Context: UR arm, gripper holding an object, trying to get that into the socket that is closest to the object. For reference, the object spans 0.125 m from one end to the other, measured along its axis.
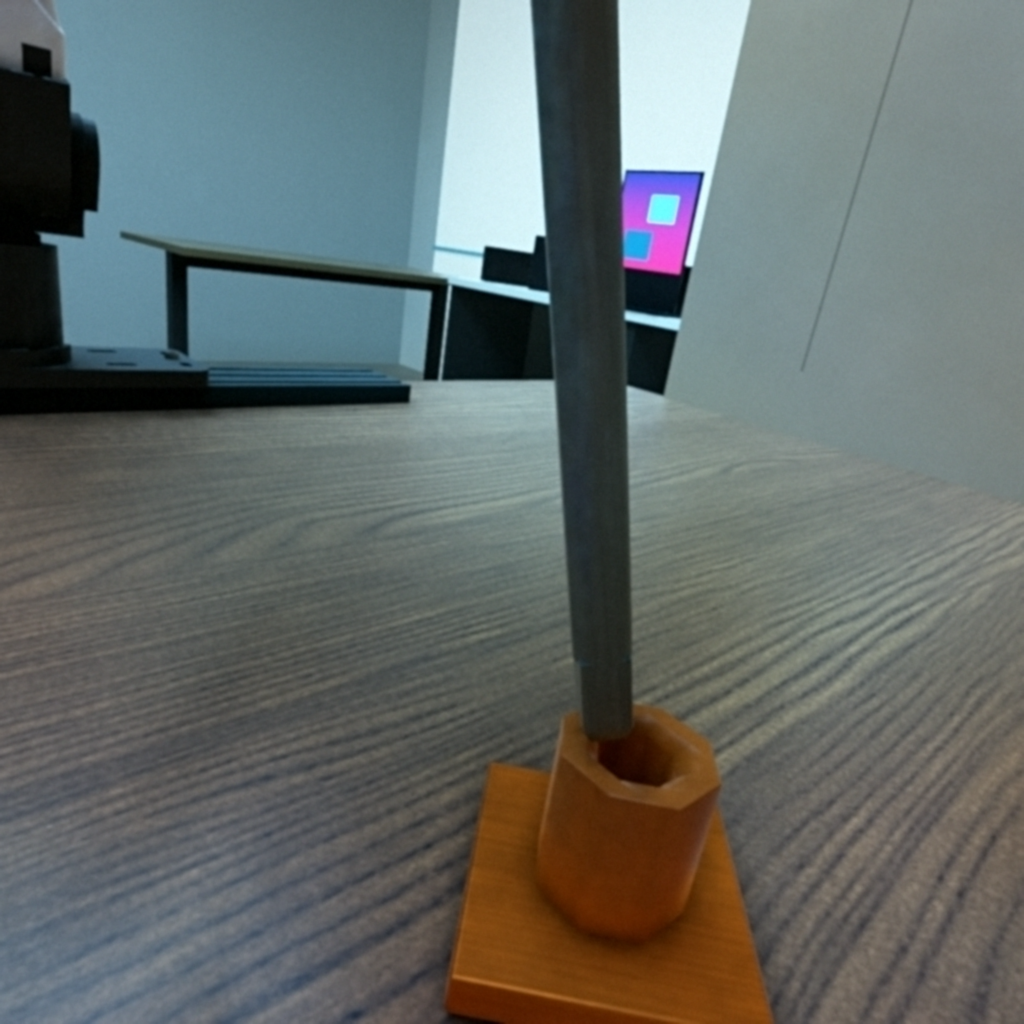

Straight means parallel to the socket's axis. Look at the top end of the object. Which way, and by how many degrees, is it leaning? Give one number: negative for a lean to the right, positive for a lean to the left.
+11°
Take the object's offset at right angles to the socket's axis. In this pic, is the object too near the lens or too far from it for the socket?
Too near
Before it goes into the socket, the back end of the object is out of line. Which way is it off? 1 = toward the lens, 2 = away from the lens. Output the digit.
1
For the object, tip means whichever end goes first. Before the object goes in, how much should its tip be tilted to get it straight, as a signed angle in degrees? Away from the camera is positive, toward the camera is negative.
-8°
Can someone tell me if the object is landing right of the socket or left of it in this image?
It's landing left of it.
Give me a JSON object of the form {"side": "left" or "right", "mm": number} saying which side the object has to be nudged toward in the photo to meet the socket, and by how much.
{"side": "right", "mm": 6.1}
